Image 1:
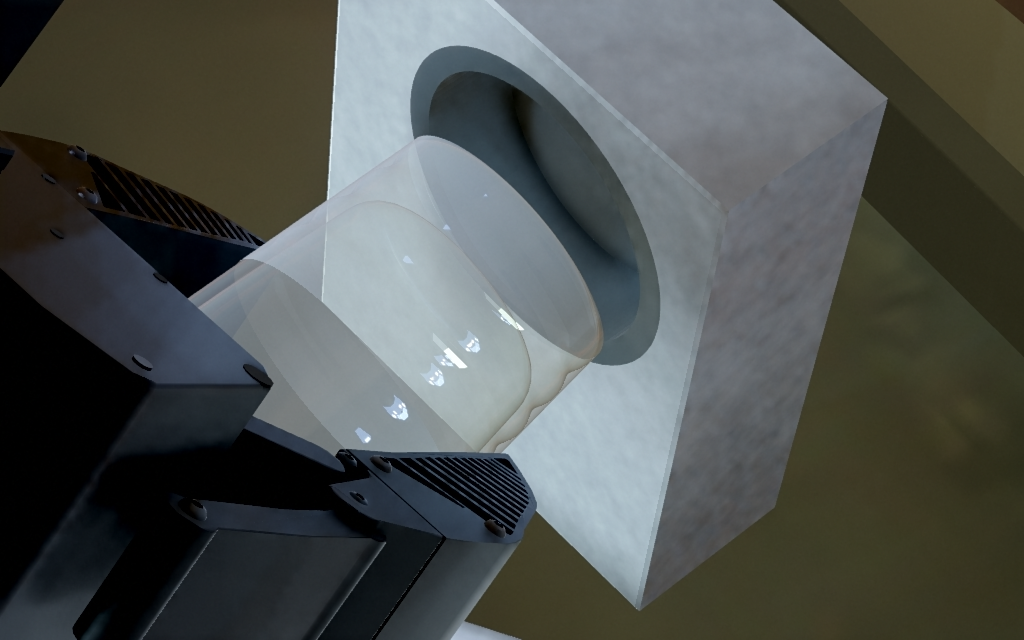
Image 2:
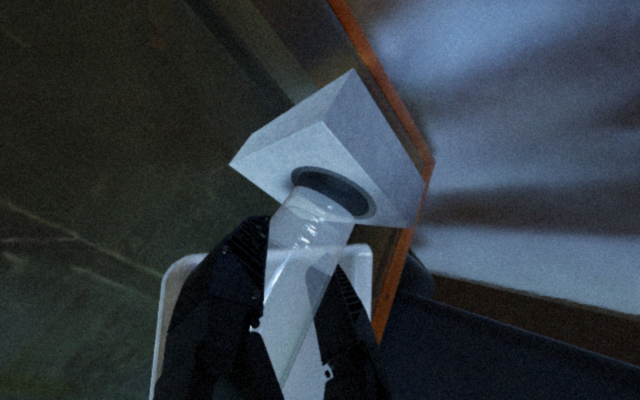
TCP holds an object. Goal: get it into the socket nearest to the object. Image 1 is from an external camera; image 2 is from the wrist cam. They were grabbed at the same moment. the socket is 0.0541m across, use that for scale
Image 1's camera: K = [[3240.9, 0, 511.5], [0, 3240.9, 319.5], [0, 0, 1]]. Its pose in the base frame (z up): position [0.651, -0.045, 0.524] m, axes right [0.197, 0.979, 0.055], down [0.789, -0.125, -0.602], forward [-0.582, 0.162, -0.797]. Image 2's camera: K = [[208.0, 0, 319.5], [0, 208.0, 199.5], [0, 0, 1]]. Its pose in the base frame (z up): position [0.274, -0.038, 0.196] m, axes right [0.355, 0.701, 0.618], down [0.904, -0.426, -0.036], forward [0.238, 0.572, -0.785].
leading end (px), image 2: [325, 204]
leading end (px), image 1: [508, 244]
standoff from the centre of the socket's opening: 6.1 mm
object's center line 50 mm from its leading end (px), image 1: [295, 426]
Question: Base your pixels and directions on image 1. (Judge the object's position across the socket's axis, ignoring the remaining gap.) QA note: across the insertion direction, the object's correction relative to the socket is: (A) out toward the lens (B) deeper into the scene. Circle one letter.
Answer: A
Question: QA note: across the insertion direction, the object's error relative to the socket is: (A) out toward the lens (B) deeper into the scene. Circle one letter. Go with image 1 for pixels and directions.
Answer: B
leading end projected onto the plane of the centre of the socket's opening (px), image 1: [534, 227]
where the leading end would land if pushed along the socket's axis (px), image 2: [328, 197]
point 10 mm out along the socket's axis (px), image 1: [489, 237]
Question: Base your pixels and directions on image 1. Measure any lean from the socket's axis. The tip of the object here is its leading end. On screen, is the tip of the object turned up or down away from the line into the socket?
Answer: up
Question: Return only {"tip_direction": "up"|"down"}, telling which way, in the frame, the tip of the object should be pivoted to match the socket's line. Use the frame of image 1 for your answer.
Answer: {"tip_direction": "down"}
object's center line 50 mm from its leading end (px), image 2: [287, 268]
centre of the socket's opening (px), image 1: [531, 208]
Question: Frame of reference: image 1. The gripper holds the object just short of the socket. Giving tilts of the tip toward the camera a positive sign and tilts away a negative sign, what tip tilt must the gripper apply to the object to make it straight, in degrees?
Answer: -7.8°
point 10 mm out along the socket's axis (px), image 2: [325, 208]
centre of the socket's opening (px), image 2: [331, 196]
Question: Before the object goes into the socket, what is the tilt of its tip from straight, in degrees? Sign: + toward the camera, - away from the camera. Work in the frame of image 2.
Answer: +8.7°
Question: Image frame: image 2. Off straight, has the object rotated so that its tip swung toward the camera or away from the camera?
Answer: Toward the camera
